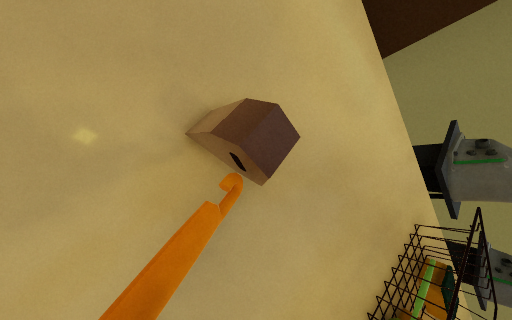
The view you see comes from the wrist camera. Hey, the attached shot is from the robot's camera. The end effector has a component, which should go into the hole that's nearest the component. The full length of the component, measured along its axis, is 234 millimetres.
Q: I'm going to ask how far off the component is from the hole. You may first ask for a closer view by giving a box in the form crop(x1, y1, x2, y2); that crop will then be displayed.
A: crop(150, 120, 340, 310)
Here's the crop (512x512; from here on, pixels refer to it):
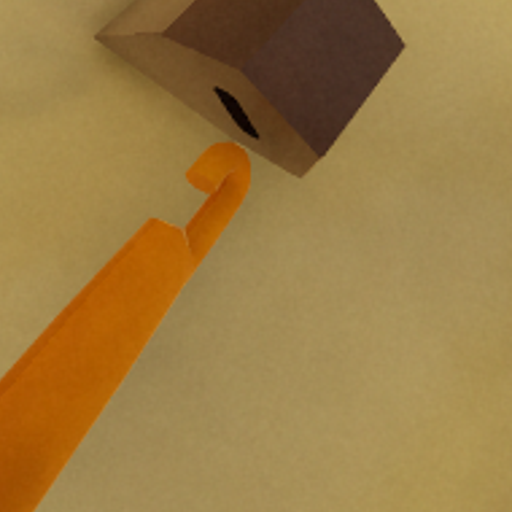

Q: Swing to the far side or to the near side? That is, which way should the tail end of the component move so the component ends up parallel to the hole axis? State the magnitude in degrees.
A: Far side, 23.2°

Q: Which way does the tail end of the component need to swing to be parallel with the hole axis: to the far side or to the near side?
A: Far side

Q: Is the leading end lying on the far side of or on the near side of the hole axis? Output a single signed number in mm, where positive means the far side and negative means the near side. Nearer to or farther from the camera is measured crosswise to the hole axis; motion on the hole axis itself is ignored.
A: +3.2

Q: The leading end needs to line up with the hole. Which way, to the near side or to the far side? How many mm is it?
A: Near side, 3.2 mm
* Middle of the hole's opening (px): [237, 114]
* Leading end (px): [242, 155]
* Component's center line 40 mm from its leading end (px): [108, 327]
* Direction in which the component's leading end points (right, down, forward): [0.44, -0.58, 0.69]
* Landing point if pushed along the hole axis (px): [258, 136]
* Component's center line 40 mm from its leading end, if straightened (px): [105, 319]
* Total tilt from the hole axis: 23.2°
